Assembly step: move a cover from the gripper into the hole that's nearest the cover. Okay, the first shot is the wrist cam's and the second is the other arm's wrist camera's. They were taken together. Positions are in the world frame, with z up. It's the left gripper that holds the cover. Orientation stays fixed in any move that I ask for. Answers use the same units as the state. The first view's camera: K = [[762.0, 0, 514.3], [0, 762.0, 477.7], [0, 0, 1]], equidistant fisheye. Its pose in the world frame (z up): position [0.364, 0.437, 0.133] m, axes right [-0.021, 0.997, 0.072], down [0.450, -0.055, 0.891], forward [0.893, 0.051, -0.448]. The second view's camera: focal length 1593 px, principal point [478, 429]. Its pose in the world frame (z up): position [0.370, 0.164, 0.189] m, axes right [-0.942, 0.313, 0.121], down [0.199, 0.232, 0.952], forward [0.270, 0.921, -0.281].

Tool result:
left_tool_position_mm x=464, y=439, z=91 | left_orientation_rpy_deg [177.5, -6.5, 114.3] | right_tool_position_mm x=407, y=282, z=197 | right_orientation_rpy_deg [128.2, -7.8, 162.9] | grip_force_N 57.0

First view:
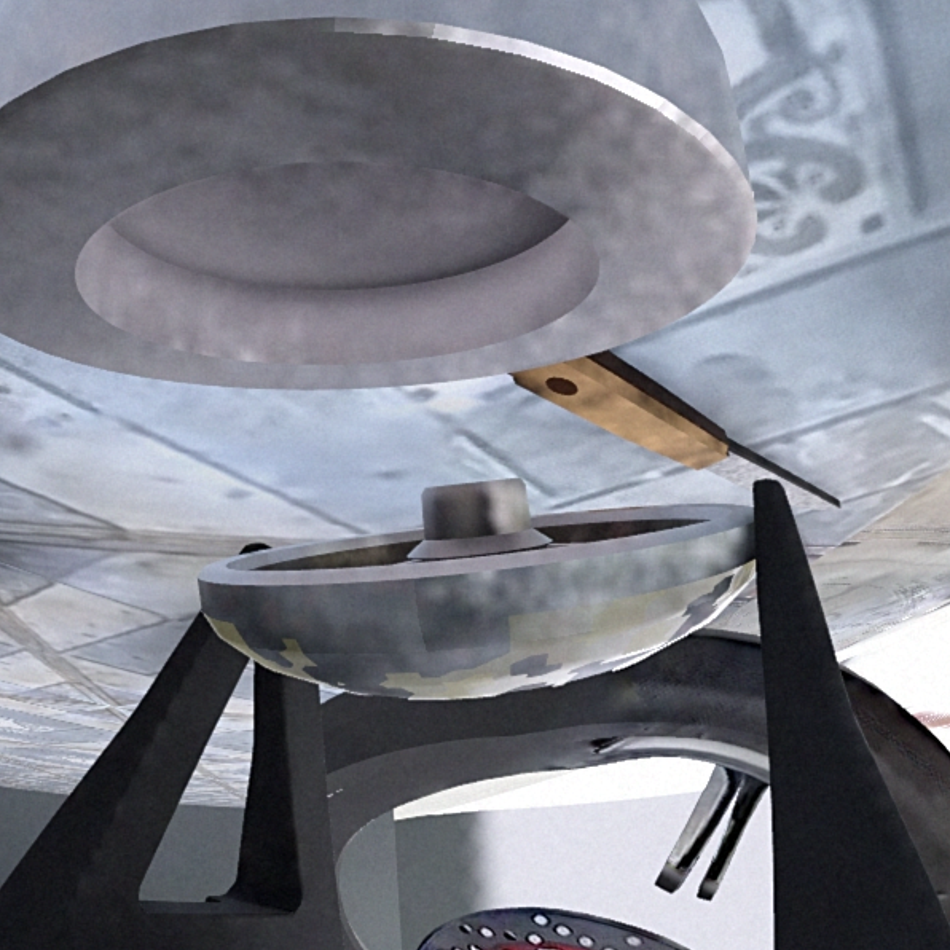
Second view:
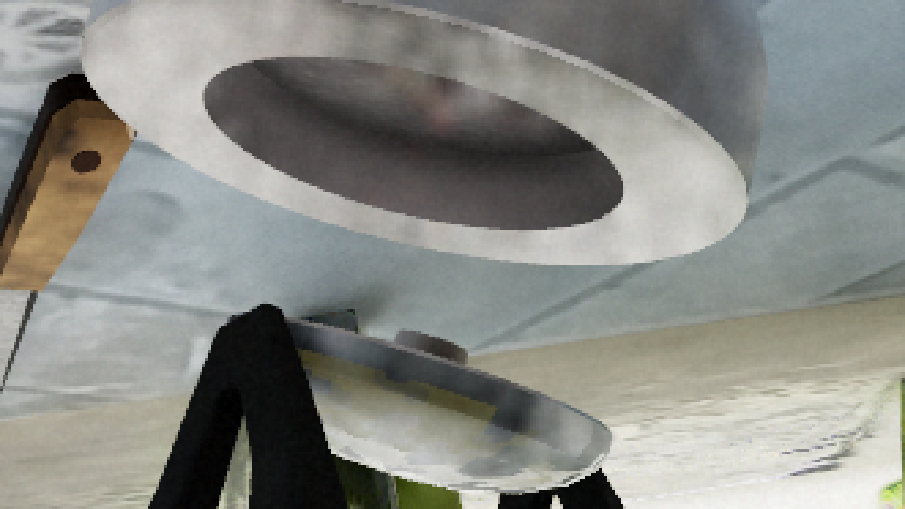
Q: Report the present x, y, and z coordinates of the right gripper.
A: x=407, y=282, z=197

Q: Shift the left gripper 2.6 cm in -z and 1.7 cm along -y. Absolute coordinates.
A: x=464, y=422, z=65
